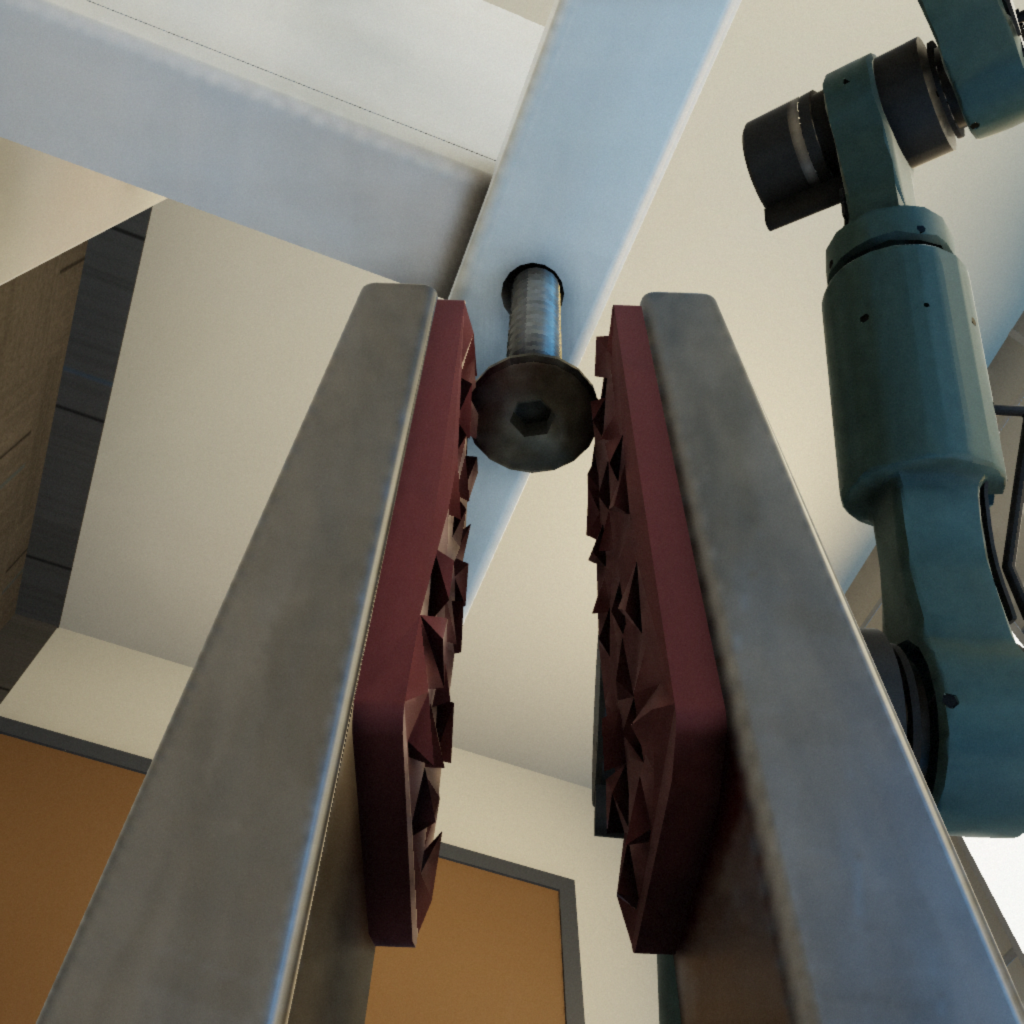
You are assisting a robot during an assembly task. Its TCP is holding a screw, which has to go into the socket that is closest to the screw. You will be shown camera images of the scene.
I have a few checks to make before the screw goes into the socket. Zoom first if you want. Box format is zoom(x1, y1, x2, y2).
zoom(420, 170, 690, 440)
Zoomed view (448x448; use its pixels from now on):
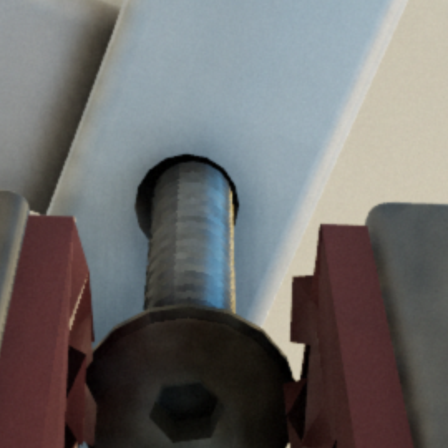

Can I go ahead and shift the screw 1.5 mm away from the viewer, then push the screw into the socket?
No. Tilt the screw's tail end 6 degrees toward the viewer, pivoting on its leading end. Then make that move, and guide it straight in.
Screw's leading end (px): (192, 196)
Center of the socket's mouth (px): (186, 206)
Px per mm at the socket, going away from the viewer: 16.0
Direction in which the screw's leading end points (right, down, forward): [0.03, -0.58, 0.82]
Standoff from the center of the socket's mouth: 3.2 mm
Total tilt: 6 degrees
